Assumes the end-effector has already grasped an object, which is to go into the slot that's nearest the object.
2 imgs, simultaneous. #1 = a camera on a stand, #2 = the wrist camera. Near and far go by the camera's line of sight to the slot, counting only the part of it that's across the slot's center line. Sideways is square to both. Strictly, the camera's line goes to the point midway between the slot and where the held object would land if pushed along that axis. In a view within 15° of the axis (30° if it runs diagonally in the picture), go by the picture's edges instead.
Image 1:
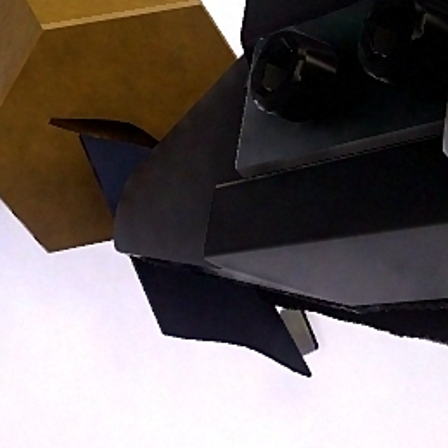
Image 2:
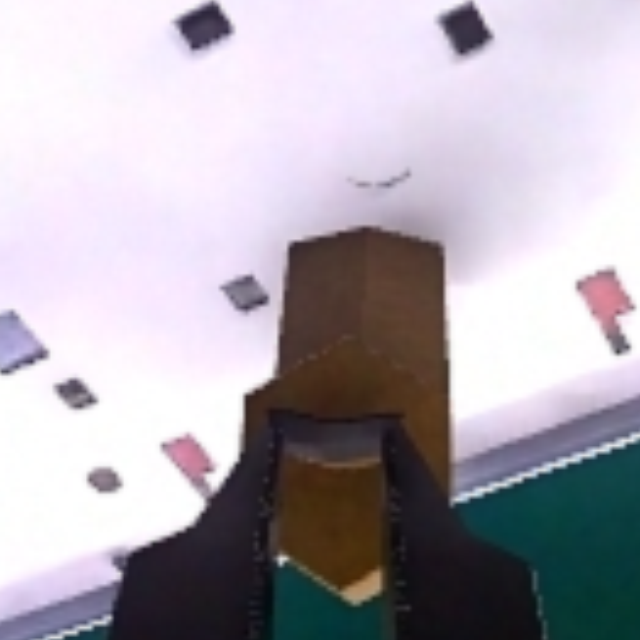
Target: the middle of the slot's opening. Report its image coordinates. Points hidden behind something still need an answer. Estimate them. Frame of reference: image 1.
(121, 133)
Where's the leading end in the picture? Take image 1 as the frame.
(145, 152)
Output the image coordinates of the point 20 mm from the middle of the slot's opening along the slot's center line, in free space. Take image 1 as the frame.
(191, 252)
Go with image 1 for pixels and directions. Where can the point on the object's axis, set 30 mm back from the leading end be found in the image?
(236, 339)
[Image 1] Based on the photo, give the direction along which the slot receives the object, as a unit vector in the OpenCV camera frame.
[-0.28, -0.51, 0.81]
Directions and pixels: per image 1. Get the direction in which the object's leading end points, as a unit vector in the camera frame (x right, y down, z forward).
[-0.20, -0.47, 0.86]
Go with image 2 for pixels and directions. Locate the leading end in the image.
(331, 456)
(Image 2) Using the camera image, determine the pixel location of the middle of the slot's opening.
(344, 459)
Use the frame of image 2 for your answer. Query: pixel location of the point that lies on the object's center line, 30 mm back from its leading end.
(335, 418)
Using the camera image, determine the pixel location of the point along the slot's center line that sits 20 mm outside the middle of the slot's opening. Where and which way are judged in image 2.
(332, 433)
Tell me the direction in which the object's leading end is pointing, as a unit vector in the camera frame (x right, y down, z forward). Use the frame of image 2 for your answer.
[-0.03, 0.43, 0.90]
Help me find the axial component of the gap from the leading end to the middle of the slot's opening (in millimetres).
3 mm
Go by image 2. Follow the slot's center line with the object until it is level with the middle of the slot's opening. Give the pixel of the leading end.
(333, 460)
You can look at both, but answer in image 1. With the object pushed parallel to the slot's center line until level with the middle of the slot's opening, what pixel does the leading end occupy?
(135, 135)
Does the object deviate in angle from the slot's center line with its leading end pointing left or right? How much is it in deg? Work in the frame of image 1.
right, 2.8°
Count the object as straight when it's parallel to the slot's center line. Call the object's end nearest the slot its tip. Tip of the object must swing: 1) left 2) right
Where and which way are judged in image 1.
1
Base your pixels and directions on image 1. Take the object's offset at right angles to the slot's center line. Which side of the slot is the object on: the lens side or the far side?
the far side
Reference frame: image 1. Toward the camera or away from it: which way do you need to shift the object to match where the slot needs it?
Toward
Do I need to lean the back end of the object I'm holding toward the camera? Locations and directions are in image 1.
No.
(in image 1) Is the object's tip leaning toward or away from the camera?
It's leaning away from the camera.
